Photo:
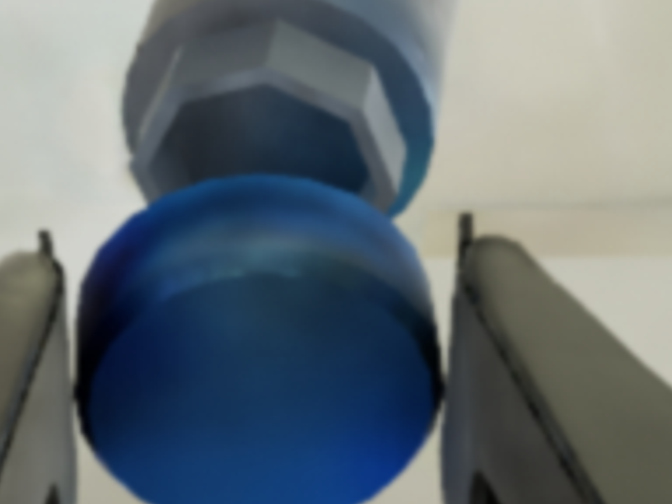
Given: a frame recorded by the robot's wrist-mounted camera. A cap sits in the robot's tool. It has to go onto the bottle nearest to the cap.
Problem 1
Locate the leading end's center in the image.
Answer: [254, 319]

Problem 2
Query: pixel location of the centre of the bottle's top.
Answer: [262, 181]

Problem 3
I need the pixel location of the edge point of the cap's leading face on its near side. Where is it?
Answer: [291, 175]

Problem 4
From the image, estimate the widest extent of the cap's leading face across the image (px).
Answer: 358 px

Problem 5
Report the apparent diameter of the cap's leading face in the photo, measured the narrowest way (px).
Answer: 276 px

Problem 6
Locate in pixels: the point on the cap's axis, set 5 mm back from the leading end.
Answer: [257, 364]

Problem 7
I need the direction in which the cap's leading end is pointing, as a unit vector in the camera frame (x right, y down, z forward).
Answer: [-0.04, -0.64, 0.76]

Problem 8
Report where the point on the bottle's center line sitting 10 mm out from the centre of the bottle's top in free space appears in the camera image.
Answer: [241, 259]

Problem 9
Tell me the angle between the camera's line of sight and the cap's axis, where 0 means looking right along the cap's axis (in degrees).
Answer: 39.3°

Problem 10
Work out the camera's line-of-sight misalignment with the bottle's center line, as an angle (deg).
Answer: 36.4°

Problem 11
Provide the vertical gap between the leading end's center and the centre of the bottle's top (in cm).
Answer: 1.5 cm

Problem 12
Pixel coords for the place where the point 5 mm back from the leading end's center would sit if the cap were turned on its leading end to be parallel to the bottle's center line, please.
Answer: [242, 362]

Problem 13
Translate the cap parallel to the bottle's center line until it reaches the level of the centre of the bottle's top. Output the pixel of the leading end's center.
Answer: [284, 202]

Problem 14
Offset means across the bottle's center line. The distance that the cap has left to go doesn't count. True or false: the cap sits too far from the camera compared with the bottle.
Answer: True

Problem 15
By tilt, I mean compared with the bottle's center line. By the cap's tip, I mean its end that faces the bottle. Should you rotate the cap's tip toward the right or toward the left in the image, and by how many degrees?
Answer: Toward the right, 11.9°

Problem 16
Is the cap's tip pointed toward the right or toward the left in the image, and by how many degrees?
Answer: Toward the left, 11.9°
